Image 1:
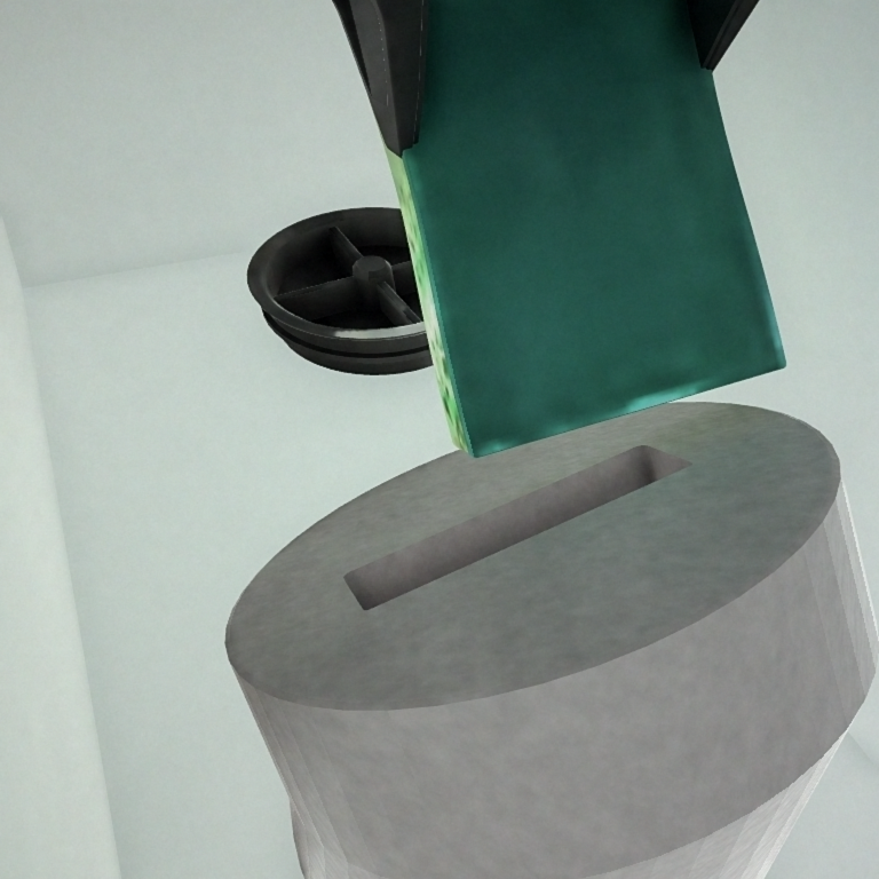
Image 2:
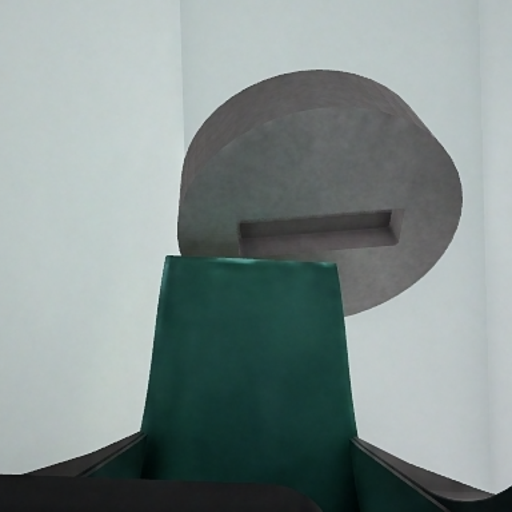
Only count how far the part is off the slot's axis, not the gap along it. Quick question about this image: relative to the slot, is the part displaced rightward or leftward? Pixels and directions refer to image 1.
It's displaced rightward.
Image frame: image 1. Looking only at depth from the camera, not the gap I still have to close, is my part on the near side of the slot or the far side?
It's on the far side.
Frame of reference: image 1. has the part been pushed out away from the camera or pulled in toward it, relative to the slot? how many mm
pushed out away from the camera, 19 mm
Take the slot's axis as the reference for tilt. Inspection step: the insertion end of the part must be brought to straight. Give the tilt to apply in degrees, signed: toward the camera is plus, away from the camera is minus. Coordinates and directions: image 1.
-8°
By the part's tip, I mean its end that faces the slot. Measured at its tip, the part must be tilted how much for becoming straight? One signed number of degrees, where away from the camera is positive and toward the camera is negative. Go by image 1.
+8°
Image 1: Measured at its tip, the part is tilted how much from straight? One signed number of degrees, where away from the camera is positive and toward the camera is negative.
-8°
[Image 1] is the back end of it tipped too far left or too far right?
right
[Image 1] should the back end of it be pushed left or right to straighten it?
left
